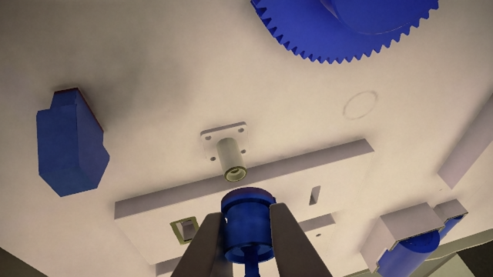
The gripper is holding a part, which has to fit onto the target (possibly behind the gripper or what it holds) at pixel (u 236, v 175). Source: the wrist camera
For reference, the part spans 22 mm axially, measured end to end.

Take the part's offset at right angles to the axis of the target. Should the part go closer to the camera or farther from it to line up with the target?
Farther
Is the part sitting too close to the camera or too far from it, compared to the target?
Too close
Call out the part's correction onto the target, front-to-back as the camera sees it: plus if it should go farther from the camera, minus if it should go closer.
+13.5 mm
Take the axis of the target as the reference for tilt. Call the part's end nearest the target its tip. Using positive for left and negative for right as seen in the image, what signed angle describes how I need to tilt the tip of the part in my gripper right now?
12.2°
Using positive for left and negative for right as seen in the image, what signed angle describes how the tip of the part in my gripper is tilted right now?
-12.2°
